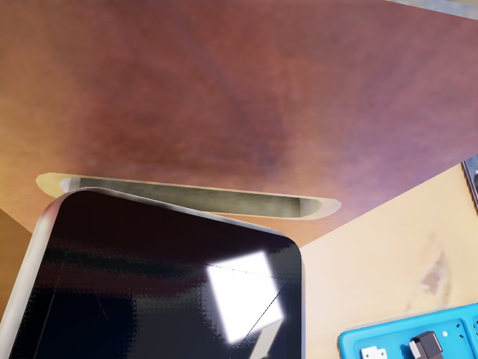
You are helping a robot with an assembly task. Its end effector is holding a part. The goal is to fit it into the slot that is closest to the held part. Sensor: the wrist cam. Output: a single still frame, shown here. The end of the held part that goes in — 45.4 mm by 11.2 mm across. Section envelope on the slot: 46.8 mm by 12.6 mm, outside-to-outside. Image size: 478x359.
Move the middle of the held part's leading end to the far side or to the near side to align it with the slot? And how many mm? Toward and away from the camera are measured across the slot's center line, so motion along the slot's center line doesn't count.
Far side, 1 mm

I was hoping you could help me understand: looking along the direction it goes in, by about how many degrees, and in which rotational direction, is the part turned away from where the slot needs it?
11° clockwise

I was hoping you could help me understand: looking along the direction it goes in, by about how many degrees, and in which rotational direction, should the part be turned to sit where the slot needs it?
11° counterclockwise

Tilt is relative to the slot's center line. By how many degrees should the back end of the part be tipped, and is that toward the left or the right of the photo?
4°, toward the right.

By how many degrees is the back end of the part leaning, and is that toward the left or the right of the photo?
4°, toward the left.

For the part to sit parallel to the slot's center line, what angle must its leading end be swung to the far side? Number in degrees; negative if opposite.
-5
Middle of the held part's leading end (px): (189, 212)
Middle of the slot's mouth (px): (198, 200)
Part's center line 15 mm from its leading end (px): (175, 299)
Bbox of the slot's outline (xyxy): [61, 178, 322, 217]
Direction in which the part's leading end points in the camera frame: [0.08, -0.88, 0.47]
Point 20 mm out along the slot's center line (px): (191, 317)
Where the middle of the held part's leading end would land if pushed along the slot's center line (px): (190, 199)
